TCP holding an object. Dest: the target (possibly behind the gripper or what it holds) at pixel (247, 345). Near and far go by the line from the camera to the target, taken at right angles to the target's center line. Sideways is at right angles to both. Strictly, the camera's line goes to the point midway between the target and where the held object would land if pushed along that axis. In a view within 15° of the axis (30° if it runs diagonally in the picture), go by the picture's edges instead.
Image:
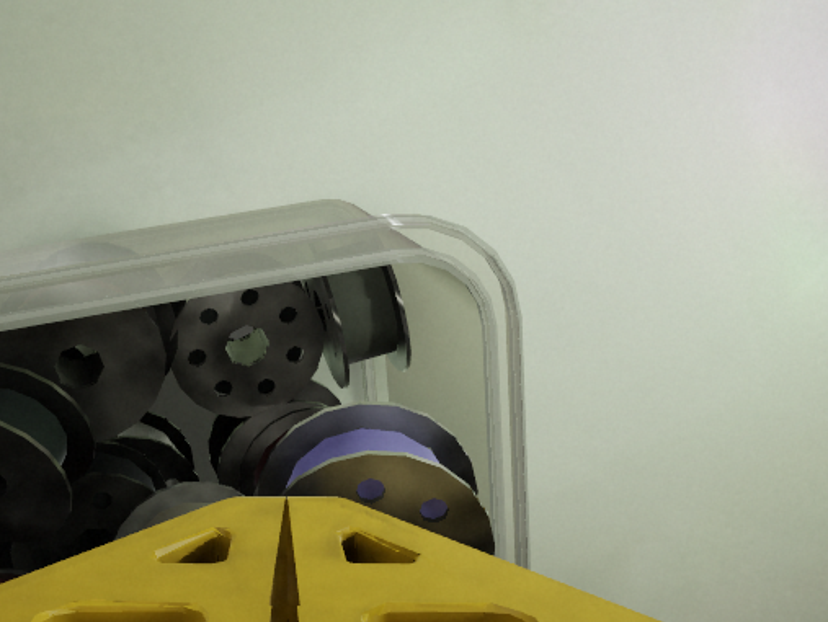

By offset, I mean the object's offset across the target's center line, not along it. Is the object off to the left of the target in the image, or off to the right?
It's off to the right.

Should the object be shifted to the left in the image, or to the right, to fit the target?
It should be shifted to the left.

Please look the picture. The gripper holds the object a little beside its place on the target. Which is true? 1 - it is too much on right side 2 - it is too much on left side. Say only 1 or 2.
1

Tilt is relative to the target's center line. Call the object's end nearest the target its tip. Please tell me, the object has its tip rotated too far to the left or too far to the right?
Too far to the right.

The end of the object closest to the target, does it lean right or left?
It leans right.

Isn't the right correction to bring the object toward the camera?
No

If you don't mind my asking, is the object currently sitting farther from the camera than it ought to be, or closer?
closer

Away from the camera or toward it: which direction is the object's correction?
Away from the camera.
